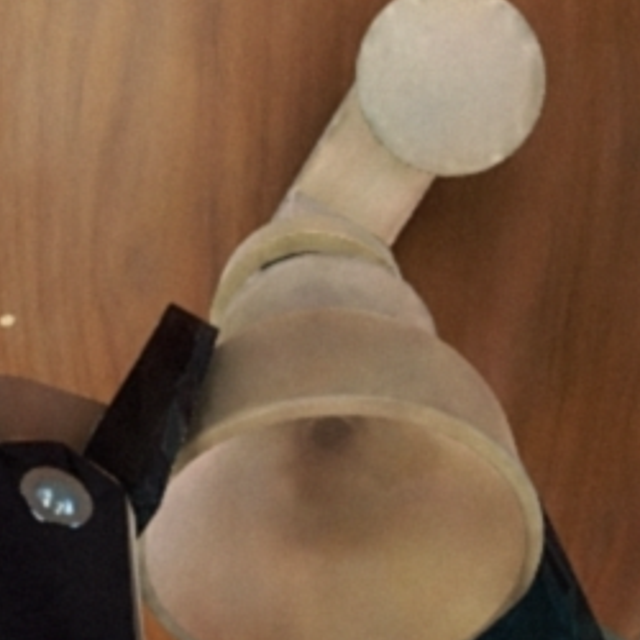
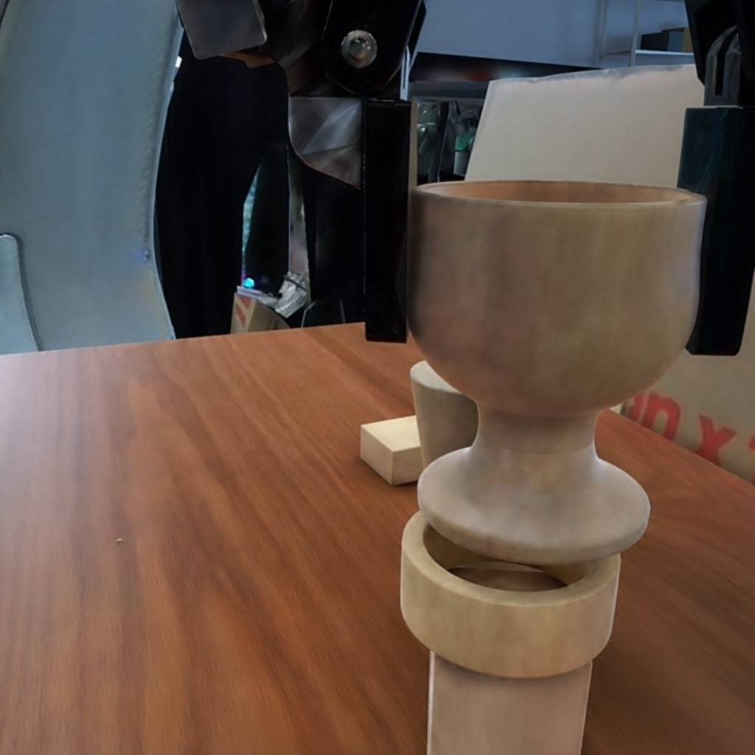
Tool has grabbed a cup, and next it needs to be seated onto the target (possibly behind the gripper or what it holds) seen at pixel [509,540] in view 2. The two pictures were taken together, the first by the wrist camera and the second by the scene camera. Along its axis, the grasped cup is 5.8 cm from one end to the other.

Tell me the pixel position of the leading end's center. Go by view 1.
(325, 356)
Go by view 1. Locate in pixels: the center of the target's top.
(311, 331)
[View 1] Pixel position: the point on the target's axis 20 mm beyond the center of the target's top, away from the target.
(311, 379)
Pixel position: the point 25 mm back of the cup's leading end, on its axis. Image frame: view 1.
(329, 425)
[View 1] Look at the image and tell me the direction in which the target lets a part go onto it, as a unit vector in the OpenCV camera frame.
[0.00, -0.22, 0.98]
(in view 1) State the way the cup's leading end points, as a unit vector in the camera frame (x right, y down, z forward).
[0.01, -0.21, 0.98]
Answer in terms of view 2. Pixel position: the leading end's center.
(529, 507)
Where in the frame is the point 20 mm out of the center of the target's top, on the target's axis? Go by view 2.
(516, 443)
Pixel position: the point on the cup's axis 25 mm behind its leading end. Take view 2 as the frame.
(539, 379)
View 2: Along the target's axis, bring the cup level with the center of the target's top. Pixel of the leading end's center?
(526, 542)
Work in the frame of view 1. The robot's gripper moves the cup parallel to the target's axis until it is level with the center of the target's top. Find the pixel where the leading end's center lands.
(325, 339)
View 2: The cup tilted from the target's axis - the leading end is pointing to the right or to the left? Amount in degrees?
1° right
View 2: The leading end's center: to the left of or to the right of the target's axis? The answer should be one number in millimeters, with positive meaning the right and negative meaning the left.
3
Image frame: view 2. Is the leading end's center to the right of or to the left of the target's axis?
Right
